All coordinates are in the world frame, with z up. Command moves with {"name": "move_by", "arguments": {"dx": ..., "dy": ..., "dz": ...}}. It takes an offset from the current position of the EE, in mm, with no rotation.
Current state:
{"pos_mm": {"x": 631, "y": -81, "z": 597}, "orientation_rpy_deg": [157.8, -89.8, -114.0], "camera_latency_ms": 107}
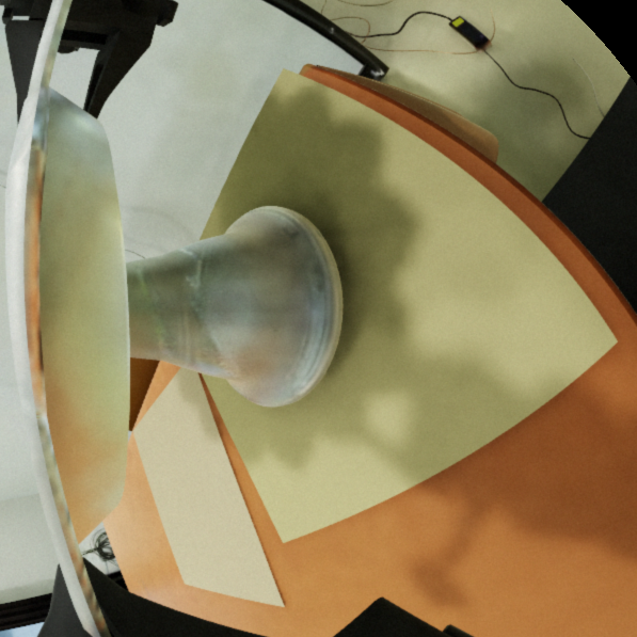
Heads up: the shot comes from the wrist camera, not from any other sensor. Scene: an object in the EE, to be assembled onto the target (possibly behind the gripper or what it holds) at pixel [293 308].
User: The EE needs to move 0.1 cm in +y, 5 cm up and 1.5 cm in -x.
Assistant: {"name": "move_by", "arguments": {"dx": -15, "dy": 1, "dz": 50}}
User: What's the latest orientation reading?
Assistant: [157.8, -89.8, -114.0]
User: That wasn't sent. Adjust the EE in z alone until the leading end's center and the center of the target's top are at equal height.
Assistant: {"name": "move_by", "arguments": {"dx": 0, "dy": 0, "dz": -12}}
